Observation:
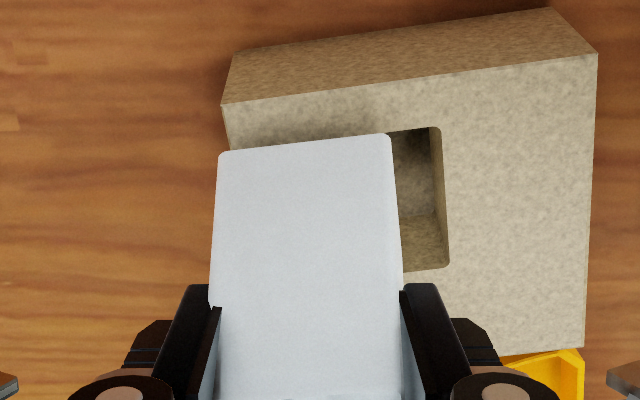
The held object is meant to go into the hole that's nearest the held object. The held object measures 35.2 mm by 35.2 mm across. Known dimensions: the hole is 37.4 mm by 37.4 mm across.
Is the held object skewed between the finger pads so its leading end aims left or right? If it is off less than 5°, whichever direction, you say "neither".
neither
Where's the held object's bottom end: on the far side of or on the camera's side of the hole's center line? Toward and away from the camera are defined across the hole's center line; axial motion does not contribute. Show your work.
Leading end at (314,207), hole at (363,210)
Gap along the axis ≈ 6.7 mm
Pushed straight in, it lands at (314,191)
Its miss has a component of 21.9 px towards the camera
Scale that way ≈ 3.83 px/mm
Offset = 21.9 / 3.83 = 5.7 mm
Answer: Camera's side
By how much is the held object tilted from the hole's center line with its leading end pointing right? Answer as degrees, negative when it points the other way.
1
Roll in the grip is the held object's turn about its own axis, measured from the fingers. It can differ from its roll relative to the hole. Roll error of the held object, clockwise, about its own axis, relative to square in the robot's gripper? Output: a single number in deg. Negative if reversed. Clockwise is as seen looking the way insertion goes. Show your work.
Across its leading end, its midline runs from (235,215) to (396,198)
Square in the fingers, that would run from (233,207) to (396,206)
So it's rolled about 8° counterclockwise
Answer: -8
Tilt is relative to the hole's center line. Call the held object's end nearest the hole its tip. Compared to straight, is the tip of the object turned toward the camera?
Yes
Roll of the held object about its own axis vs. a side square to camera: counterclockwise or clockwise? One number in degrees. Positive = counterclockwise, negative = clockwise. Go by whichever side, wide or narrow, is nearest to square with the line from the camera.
9
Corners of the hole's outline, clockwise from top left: (268,148), (440,125), (450,267), (295,286)
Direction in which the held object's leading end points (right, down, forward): [0.00, -0.62, 0.79]
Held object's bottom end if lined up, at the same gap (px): (365,226)
